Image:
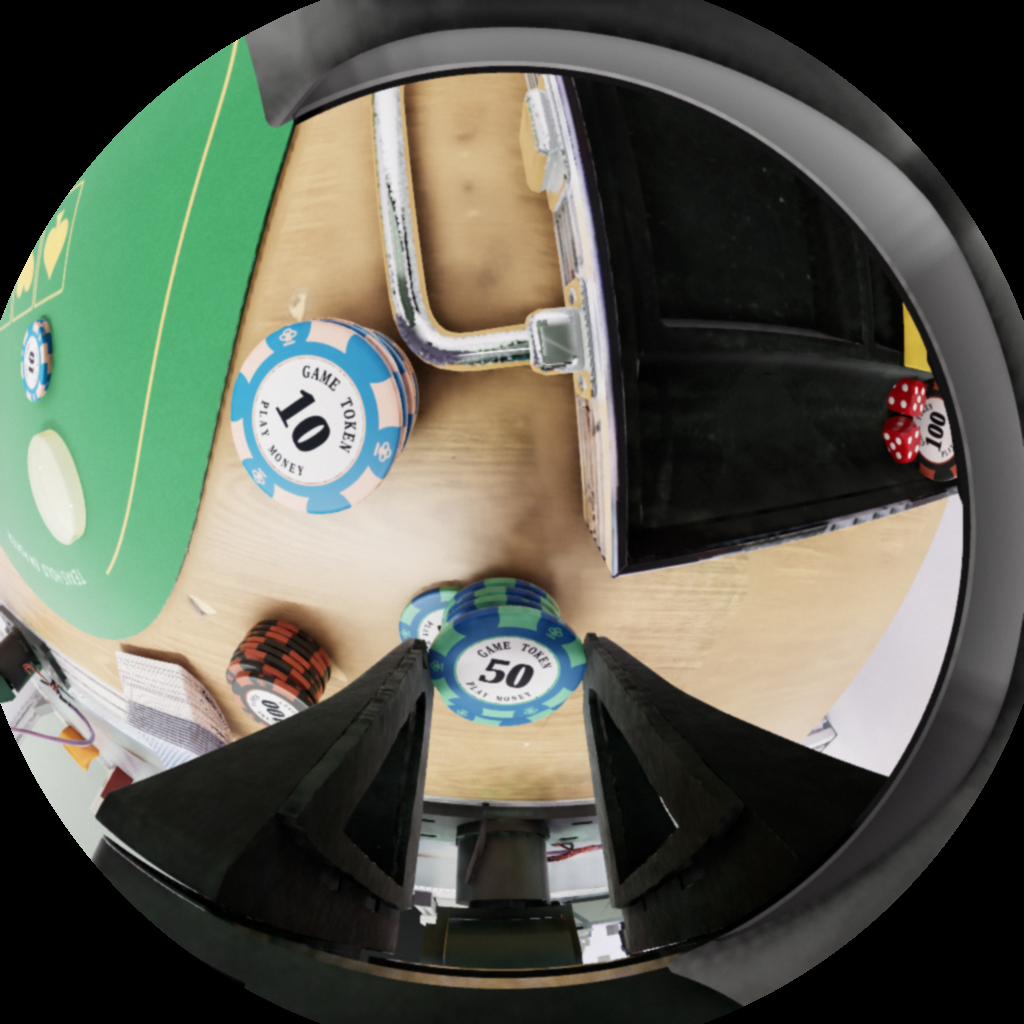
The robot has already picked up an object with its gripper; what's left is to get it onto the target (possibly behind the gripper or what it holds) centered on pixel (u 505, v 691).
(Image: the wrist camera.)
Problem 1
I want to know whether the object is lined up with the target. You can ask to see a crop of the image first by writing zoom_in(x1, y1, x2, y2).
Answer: zoom_in(330, 450, 670, 790)
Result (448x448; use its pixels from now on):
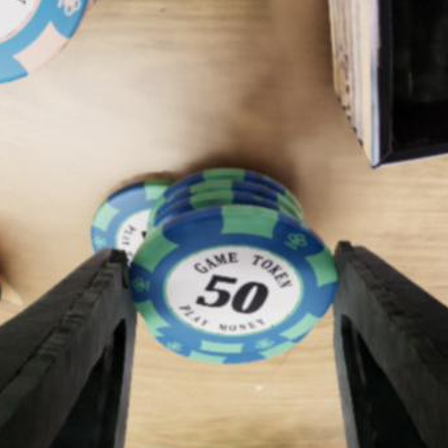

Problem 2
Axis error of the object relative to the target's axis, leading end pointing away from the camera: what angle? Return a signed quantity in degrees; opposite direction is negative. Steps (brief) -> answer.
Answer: If it were straight, the object would be seen about 47° from end-on
It's seen about 47° from end-on
Its tail end leans 47 - 47 = 0°
=> 0

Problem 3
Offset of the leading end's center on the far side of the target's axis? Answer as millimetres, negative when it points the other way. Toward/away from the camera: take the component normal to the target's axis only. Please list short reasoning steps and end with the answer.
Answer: Leading end at (233, 282), target at (231, 318)
Gap along the axis ≈ 4.3 mm
Pushed straight on, it lands at (232, 267)
Its miss has a component of 50.4 px toward the camera
Scale that way ≈ 3.05 px/mm
Offset = 50.4 / 3.05 = 16.5 mm
=> -16.5

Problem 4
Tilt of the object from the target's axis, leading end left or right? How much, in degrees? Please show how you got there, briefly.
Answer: Leading end at (233, 282)
10 mm back along its center line: (234, 322)
If it were straight, that would be at (234, 322)
The difference has a component of 0.6 px left
At about 5.63 px/mm, that's 0.6 / 5.63 = 0.1 mm
Its tail end leans asin(0.1 / 10) = 1° that way, so its leading end points right
=> 1° right
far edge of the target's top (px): (232, 365)
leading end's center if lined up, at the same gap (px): (231, 333)
